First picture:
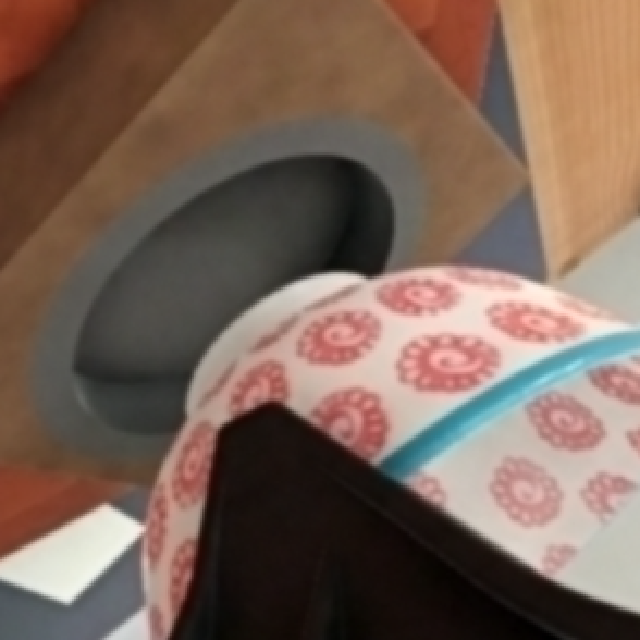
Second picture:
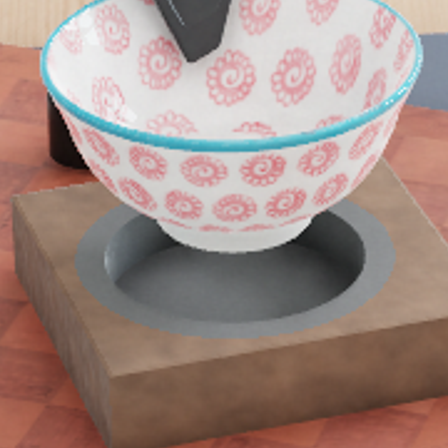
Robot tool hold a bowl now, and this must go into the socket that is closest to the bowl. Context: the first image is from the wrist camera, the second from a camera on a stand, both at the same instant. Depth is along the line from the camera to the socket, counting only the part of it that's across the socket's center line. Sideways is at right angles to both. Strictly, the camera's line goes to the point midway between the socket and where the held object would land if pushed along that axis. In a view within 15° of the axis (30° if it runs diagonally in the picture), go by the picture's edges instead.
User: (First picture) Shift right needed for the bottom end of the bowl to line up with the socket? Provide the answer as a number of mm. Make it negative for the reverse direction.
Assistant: -0.2

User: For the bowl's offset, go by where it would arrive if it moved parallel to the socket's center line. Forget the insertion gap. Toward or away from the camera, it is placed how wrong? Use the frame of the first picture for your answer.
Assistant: Too far away from the camera

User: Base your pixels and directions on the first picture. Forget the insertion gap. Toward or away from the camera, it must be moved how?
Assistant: Toward the camera

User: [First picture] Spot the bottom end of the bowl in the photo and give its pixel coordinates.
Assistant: (285, 356)

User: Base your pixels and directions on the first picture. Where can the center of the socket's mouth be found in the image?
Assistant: (245, 306)

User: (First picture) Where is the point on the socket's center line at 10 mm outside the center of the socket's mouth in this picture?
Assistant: (268, 336)

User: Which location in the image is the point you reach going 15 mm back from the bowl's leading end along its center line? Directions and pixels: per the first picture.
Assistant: (322, 406)

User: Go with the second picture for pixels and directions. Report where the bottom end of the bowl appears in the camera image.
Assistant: (235, 214)

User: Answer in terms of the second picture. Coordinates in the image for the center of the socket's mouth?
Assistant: (235, 255)

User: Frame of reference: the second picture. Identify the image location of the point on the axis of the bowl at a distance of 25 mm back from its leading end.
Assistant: (233, 146)

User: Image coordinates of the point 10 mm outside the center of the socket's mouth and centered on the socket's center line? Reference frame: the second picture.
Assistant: (234, 228)

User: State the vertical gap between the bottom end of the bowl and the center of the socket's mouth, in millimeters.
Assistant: 15.9

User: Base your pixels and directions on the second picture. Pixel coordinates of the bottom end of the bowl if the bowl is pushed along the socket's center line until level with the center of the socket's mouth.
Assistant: (235, 257)

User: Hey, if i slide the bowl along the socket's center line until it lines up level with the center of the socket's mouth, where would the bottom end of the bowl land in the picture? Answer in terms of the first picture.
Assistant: (247, 308)
